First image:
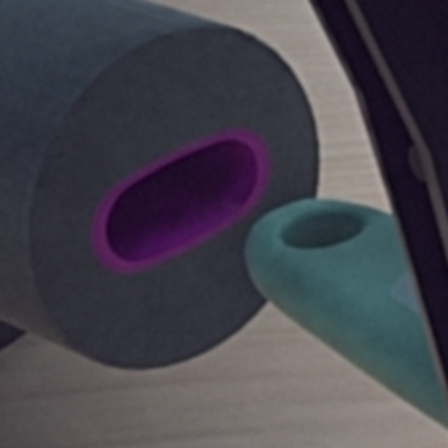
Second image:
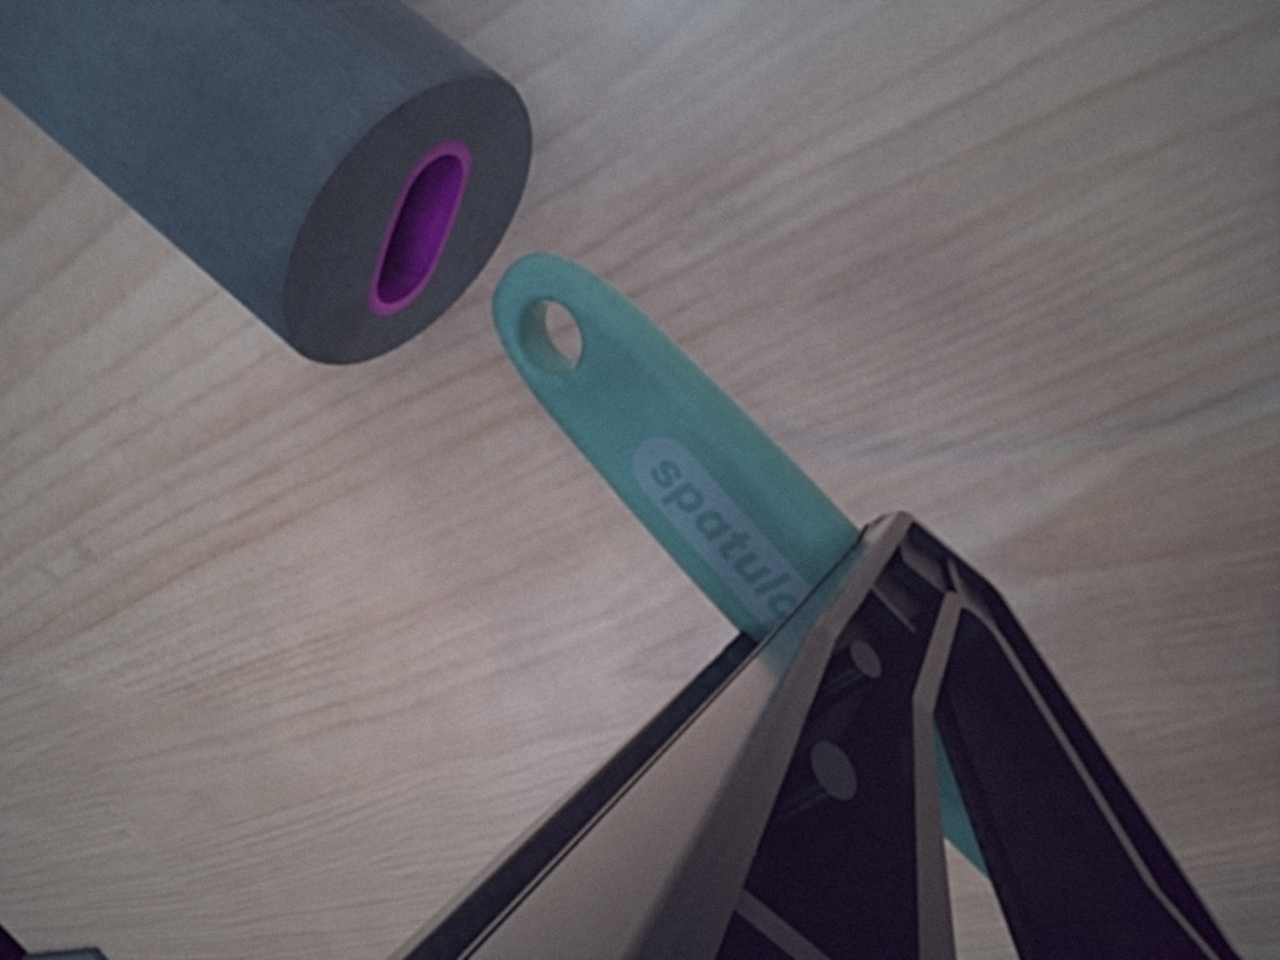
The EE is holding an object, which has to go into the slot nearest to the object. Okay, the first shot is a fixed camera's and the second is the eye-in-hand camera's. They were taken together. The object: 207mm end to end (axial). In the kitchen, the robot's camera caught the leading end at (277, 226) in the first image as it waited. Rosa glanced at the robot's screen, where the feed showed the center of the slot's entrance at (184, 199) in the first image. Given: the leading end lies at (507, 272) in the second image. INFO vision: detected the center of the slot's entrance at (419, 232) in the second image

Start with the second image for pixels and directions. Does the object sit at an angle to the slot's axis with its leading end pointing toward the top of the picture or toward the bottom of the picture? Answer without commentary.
up
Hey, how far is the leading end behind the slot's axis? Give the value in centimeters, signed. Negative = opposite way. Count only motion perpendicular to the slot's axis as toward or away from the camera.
-0.04
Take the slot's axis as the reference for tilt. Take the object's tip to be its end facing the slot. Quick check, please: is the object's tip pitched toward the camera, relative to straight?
Yes
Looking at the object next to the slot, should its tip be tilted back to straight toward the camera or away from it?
Its tip should be tilted back away from the camera.
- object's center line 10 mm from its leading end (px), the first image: (337, 260)
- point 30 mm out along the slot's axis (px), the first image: (403, 283)
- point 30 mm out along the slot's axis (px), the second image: (639, 412)
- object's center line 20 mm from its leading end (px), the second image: (642, 416)
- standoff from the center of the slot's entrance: 1.05 cm
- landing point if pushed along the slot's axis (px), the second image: (433, 211)
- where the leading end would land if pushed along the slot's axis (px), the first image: (205, 199)
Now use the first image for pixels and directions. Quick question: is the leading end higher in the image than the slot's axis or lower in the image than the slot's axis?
higher
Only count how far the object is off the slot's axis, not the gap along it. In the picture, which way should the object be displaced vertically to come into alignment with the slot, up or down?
Down
